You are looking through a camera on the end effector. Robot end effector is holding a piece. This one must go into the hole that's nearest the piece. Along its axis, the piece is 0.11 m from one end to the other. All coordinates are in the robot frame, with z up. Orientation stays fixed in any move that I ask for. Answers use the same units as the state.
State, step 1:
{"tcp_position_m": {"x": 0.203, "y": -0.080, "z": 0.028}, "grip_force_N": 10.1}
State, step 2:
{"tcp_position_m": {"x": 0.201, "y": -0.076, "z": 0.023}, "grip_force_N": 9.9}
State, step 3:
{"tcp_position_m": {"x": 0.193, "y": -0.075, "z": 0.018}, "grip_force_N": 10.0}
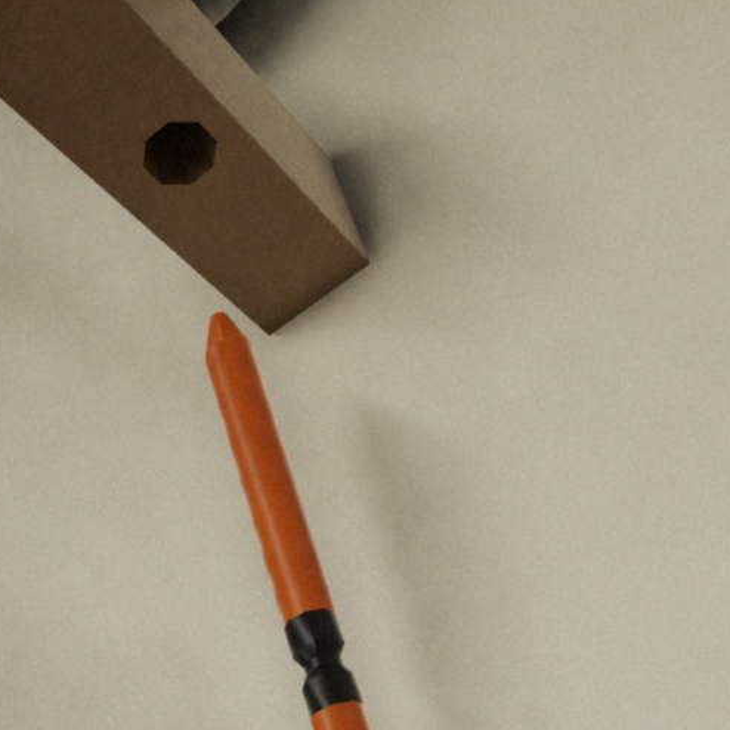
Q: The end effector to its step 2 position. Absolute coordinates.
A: {"x": 0.201, "y": -0.076, "z": 0.023}
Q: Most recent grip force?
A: 10.0 N
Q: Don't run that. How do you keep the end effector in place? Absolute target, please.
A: {"x": 0.193, "y": -0.075, "z": 0.018}
